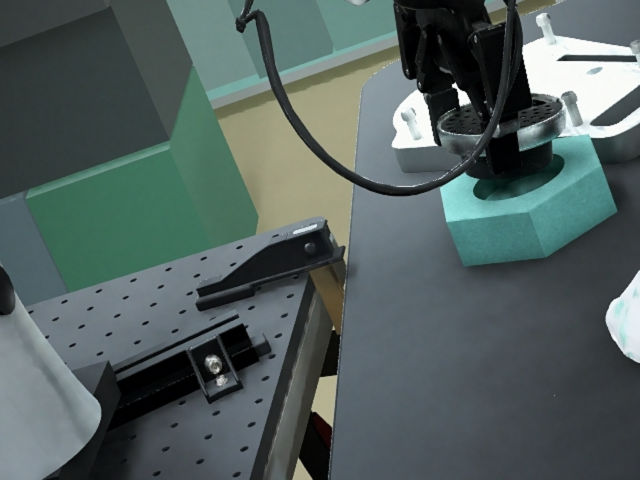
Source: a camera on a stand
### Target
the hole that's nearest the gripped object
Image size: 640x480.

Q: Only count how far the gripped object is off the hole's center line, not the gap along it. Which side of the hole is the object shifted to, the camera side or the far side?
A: The far side, 6.8 mm.
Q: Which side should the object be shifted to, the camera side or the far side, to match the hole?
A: The camera side, 6.8 mm.
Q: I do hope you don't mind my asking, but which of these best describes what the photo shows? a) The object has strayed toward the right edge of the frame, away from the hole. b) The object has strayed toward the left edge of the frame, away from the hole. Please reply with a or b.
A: b
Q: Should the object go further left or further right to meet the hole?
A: right
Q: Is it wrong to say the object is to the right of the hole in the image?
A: Yes
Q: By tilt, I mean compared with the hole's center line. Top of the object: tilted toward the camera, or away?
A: Away
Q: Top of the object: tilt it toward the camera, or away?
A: Toward
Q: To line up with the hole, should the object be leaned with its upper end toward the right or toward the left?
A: Its upper end should be leaned toward the left.
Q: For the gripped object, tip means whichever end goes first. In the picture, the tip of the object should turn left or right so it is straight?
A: right
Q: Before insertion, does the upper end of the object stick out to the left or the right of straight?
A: right
